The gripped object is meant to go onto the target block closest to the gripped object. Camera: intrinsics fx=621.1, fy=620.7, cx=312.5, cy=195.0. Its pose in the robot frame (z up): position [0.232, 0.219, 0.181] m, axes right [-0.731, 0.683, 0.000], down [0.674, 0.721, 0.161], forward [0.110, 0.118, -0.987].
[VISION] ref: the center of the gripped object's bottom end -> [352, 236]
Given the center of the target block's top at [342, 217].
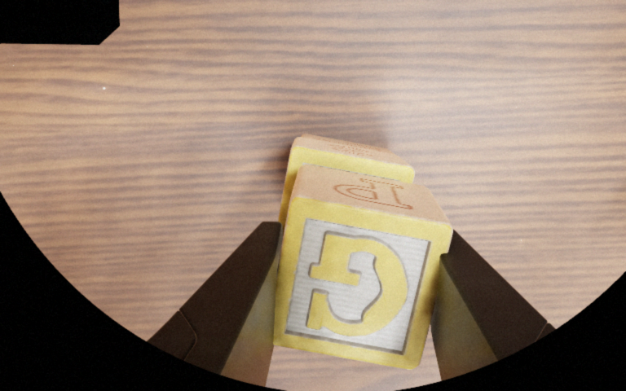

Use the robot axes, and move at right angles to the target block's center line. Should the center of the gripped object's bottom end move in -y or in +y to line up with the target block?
-y
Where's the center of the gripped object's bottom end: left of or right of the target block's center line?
right
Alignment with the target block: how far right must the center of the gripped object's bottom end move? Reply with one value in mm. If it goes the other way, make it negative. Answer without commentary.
-2.1
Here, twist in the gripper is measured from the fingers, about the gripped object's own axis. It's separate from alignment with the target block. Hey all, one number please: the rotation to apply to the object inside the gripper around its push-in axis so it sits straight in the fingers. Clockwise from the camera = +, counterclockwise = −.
-9°
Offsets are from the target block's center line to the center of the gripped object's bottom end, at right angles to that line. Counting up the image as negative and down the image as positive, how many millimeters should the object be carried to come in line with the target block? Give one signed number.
-3.6 mm
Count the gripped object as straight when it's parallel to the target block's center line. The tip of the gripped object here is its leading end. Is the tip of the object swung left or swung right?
It's swung right.
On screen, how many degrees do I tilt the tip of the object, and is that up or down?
5°, down
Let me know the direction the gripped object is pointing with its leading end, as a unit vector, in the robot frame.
[-0.08, -0.04, -1.00]
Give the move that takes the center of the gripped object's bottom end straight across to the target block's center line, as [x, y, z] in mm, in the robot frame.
[-0.9, -4.0, 0.0]
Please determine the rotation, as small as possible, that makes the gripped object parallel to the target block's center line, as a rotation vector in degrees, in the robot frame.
[2, -5, 0]
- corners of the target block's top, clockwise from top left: [290, 143], [417, 166], [391, 288], [268, 266]
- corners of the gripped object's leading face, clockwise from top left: [299, 162], [430, 186], [402, 307], [277, 284]
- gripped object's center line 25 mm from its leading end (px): [355, 276]
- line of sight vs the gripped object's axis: 18°
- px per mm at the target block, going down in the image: 4.1
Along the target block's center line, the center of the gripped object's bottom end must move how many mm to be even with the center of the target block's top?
Hard to tell when looking along the axis: about 0 to 15 mm. A look from the side would help.
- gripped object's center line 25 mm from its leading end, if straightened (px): [360, 266]
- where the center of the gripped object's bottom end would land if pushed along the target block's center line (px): [351, 232]
